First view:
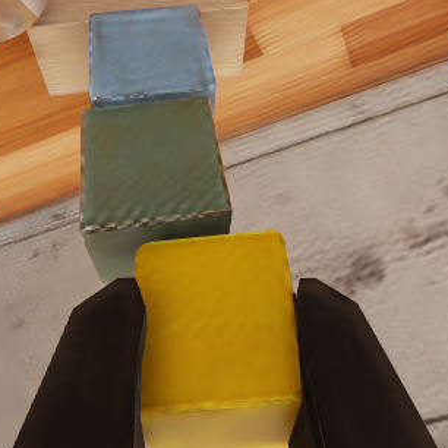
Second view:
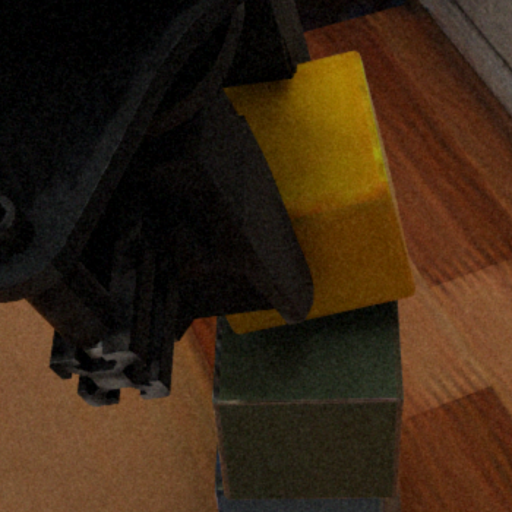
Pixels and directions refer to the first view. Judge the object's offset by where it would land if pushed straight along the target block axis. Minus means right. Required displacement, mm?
11.1 mm

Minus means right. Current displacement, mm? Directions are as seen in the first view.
-11.1 mm

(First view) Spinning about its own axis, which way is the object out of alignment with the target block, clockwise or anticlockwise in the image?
It's out anticlockwise.

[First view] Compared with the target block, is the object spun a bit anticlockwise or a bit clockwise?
anticlockwise

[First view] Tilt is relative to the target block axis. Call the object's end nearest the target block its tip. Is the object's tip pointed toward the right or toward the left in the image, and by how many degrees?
Toward the right, 7°

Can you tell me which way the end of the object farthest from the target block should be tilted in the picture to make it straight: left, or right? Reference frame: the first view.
Right

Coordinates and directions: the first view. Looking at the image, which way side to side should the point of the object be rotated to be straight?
Left

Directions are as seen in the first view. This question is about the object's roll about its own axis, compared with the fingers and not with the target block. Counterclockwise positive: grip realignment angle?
-8°

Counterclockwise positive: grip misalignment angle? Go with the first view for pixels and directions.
+8°

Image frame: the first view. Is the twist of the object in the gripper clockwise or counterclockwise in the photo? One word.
counterclockwise

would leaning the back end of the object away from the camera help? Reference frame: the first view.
yes

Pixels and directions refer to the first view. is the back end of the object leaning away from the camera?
no

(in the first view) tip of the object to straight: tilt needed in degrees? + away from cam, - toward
-11°

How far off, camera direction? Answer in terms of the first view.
1.7 mm too far from the camera.

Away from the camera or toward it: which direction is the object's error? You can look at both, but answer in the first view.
Away from the camera.
